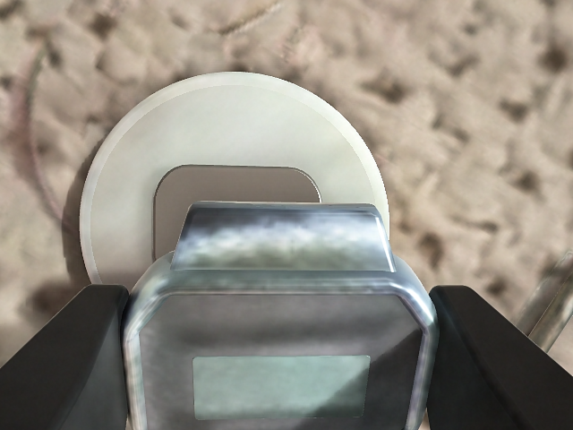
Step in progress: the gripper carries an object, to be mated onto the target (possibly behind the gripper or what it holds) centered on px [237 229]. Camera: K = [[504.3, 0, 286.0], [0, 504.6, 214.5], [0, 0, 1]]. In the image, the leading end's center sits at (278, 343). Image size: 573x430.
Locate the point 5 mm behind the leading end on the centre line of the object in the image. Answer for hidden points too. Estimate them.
(280, 370)
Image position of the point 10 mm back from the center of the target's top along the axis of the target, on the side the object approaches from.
(233, 239)
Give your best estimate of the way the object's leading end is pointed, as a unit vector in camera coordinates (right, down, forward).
[-0.06, -0.40, 0.91]
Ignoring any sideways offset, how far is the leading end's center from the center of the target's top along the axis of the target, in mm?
Hard to tell from nearly end-on: probably 19 to 30 mm. A look from the side would help.
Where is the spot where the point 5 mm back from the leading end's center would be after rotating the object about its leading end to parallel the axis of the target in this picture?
(278, 359)
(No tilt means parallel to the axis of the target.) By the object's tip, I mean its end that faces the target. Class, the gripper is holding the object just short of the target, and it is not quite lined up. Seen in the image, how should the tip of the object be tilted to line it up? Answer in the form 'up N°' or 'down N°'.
down 16.6°
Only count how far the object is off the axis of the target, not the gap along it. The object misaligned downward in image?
Yes
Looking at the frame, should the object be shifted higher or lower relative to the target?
Higher
